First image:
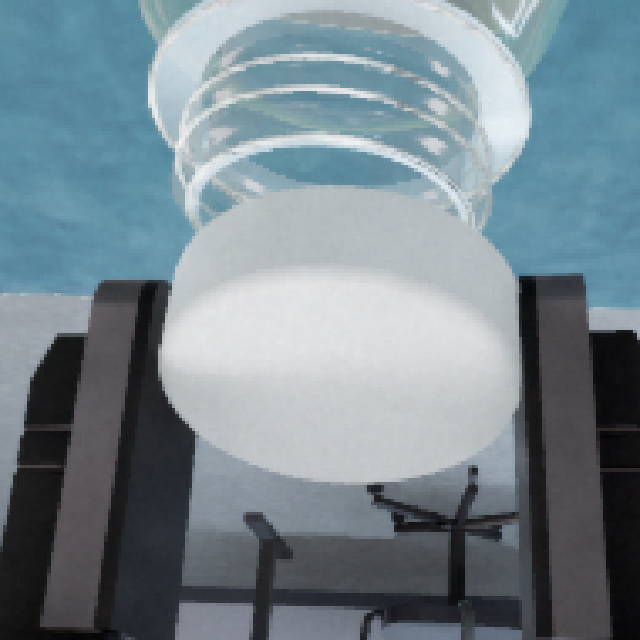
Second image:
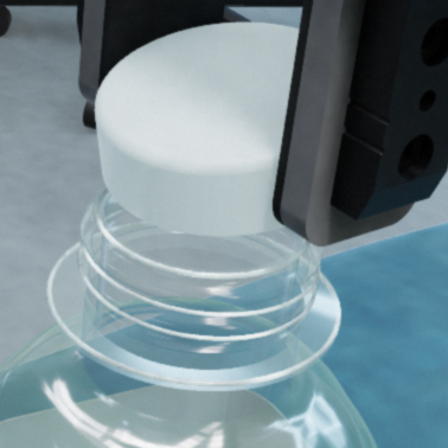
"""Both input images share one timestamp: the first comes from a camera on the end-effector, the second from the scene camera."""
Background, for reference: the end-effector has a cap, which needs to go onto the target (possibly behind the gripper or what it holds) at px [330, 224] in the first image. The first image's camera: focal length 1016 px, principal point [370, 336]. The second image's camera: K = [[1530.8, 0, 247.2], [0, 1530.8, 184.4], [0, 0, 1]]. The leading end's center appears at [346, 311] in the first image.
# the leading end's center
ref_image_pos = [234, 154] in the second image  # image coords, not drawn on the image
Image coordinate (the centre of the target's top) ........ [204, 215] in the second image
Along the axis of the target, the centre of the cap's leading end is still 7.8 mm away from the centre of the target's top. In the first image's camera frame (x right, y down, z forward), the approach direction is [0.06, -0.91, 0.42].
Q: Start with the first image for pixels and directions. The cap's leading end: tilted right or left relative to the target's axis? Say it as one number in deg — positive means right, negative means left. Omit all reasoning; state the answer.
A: 0.7

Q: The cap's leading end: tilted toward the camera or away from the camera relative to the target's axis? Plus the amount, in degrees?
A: 13.2° away

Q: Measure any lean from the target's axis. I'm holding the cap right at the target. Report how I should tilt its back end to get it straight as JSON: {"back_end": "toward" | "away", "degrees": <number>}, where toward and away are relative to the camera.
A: {"back_end": "away", "degrees": 13.2}

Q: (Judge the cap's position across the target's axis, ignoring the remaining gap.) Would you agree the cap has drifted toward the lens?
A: No

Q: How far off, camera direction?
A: 5.8 mm too far from the camera.

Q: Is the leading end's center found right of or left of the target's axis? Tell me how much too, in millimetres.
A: 2.6 mm right

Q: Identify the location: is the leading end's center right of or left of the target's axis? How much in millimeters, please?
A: 2.6 mm right

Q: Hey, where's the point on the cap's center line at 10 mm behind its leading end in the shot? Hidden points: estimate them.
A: [340, 383]

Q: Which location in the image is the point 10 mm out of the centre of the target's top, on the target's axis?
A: [323, 304]

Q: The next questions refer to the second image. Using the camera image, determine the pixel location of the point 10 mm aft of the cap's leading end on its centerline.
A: [229, 97]

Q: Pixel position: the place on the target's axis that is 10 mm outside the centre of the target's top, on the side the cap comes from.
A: [211, 155]

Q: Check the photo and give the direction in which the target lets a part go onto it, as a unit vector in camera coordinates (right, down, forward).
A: [-0.12, 0.87, 0.47]

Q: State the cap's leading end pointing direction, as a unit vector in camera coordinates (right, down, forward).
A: [0.07, 0.81, 0.59]

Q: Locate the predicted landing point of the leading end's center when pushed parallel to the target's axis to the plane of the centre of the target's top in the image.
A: [229, 200]

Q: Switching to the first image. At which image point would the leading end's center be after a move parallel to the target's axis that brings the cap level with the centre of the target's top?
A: [350, 251]

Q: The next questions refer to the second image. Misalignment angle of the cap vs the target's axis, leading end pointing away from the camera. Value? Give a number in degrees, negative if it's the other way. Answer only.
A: 8.2

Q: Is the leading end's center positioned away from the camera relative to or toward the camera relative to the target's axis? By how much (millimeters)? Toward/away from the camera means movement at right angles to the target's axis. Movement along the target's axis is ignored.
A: 5.4 mm away
